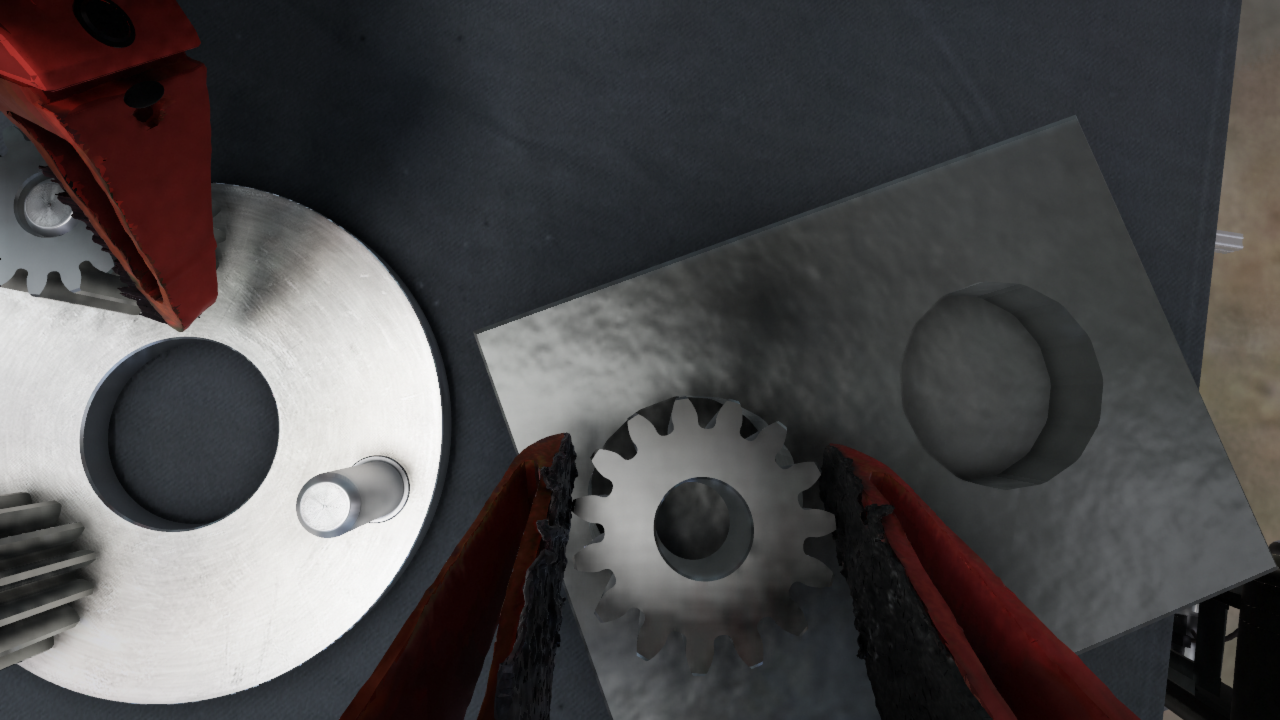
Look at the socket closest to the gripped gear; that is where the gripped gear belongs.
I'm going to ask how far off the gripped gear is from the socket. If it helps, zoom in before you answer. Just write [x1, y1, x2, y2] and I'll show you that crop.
[500, 330, 890, 720]
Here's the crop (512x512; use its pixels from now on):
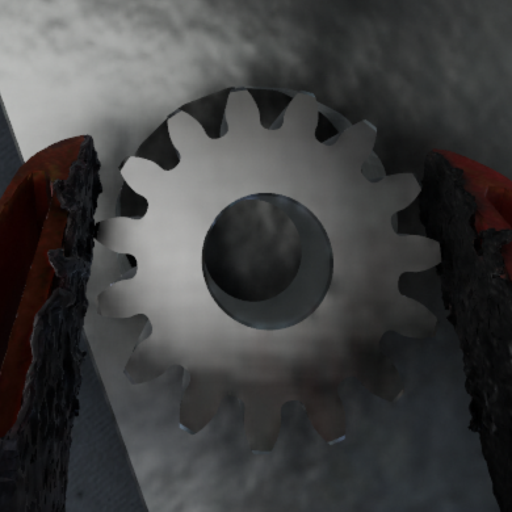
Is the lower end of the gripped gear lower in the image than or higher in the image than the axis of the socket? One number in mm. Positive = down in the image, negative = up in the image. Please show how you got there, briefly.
Leading end at [252, 249], socket at [256, 227]
Gap along the axis ≈ 7.4 mm
Pushed straight in, it lands at [246, 240]
Its miss has a component of 12.4 px down in the image
Scale that way ≈ 6.21 px/mm
Offset = 12.4 / 6.21 = 2.0 mm
Answer: 2.0
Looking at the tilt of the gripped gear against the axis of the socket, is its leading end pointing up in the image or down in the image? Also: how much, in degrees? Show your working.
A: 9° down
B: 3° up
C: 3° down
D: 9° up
Leading end at [252, 249]
20 mm back along its center line: [263, 257]
If it were straight, that would be at [272, 282]
The difference has a component of 24.6 px up in the image
At about 8.1 px/mm, that's 24.6 / 8.1 = 3.0 mm
Its tail end leans asin(3.0 / 20) = 9° that way, so its leading end points down in the image
Answer: A
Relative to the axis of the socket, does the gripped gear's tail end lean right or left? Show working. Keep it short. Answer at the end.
Leading end at [252, 249]
20 mm back along its center line: [263, 257]
If it were straight, that would be at [272, 282]
The difference has a component of 8.8 px left
At about 7.87 px/mm, that's 8.8 / 7.87 = 1.1 mm
Its tail end leans asin(1.1 / 20) = 3° that way, so its leading end points right
Answer: Left
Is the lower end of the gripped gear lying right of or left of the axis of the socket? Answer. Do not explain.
Left
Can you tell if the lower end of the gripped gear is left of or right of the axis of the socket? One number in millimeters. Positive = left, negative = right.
1.8
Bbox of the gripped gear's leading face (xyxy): [116, 113, 389, 397]
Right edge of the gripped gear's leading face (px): [390, 248]
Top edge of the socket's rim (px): [255, 84]
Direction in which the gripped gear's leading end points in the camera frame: [0.02, 0.23, 0.97]
